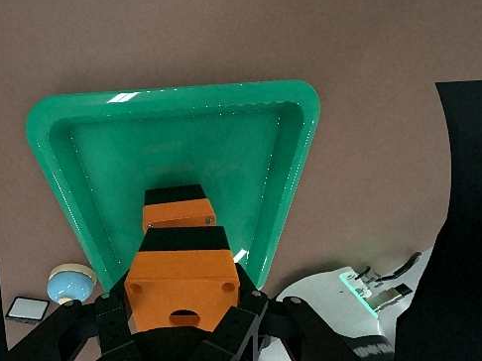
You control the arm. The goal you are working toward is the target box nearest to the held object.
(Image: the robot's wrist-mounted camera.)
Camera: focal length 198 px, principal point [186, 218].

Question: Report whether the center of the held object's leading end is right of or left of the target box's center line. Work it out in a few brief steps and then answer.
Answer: Leading end at [187, 259], target box at [182, 247]
Gap along the axis ≈ 17.0 mm
Pushed straight on, it lands at [184, 246]
Its miss has a component of 2.9 px right
Scale that way ≈ 0.94 px/mm
Offset = 2.9 / 0.94 = 3.1 mm
Answer: right
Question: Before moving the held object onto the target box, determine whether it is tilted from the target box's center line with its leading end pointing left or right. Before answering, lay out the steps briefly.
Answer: Leading end at [187, 259]
50 mm back along its center line: [185, 302]
If it were straight, that would be at [197, 307]
The difference has a component of 10.6 px left
At about 1.28 px/mm, that's 10.6 / 1.28 = 8.3 mm
Its tail end leans asin(8.3 / 50) = 10° that way, so its leading end points right
Answer: right
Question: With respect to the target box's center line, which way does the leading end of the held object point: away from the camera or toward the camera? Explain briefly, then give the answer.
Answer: Leading end at [187, 259]
50 mm back along its center line: [185, 302]
If it were straight, that would be at [197, 307]
The difference has a component of 5.3 px toward the camera
At about 0.67 px/mm, that's 5.3 / 0.67 = 7.9 mm
Its tail end leans asin(7.9 / 50) = 9° that way, so its leading end points away from the camera
Answer: away
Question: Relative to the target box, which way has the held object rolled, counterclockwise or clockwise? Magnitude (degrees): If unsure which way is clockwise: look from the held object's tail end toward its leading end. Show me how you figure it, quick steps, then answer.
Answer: Across its leading end, its midline runs from [152, 259] to [223, 258]
Matched to the target box, that would run from [152, 259] to [223, 258]
So it's rolled about 0°
Answer: 0 degrees
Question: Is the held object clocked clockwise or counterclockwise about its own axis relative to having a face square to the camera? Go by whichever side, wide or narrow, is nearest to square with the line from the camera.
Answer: counterclockwise
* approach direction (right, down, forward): [-0.15, -0.60, 0.79]
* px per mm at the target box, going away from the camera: 0.7
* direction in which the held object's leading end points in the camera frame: [0.04, -0.49, 0.87]
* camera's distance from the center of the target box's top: 21.2 cm
